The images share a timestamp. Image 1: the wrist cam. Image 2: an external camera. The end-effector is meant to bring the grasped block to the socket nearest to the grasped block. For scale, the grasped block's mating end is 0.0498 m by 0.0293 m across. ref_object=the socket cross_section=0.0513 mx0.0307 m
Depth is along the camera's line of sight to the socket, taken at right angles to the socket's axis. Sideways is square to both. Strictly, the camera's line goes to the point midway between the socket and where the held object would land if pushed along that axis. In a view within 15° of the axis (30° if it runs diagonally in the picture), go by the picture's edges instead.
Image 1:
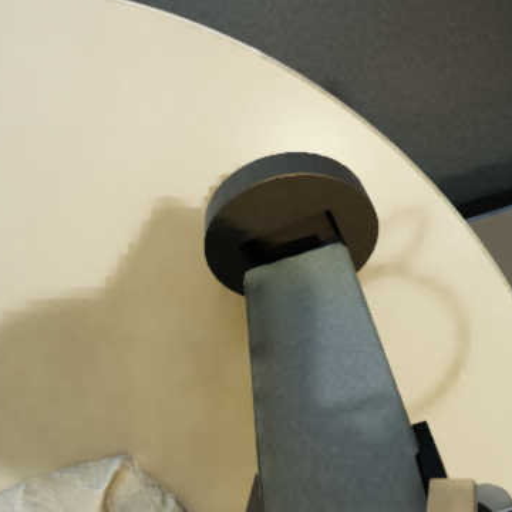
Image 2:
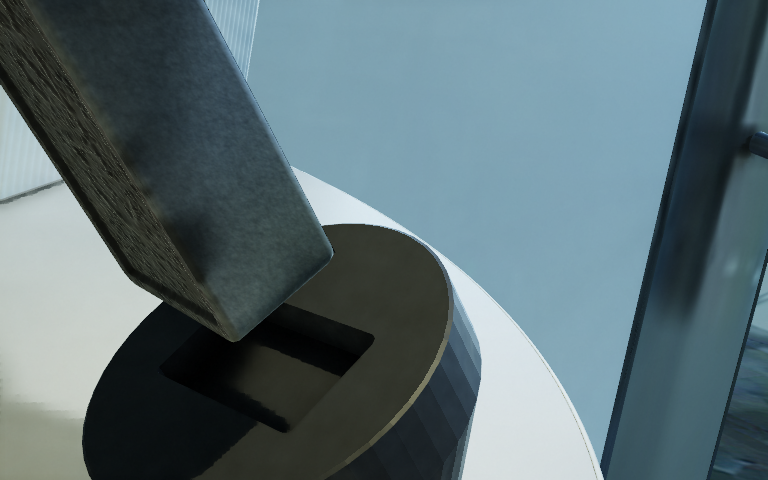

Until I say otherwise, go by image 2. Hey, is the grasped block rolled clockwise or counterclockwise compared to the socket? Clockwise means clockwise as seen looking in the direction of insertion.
clockwise
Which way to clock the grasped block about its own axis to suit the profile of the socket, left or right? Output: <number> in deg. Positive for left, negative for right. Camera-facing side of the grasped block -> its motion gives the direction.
-5.7
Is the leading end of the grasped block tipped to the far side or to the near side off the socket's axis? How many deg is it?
near side, 0.6 degrees
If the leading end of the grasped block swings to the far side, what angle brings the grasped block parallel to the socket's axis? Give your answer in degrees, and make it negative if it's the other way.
0.6
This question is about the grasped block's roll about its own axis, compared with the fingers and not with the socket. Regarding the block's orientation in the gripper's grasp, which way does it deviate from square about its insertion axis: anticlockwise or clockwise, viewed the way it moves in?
Clockwise
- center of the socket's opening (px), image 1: (293, 245)
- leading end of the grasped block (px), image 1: (300, 273)
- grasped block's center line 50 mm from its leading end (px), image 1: (322, 371)
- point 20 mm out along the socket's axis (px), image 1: (300, 274)
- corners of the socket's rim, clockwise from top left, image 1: (237, 245), (329, 208), (346, 246), (261, 279)
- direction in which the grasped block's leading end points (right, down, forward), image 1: [-0.12, -0.56, 0.82]
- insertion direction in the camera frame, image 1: [-0.13, -0.57, 0.81]
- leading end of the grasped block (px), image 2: (232, 275)
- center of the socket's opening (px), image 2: (262, 354)
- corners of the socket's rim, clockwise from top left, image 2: (154, 371), (241, 287), (379, 336), (286, 435)
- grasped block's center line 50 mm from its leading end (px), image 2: (123, 89)
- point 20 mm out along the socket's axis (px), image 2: (223, 292)
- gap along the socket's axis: 22.5 mm
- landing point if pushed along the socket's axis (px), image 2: (275, 346)
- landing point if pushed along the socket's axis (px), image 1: (293, 240)
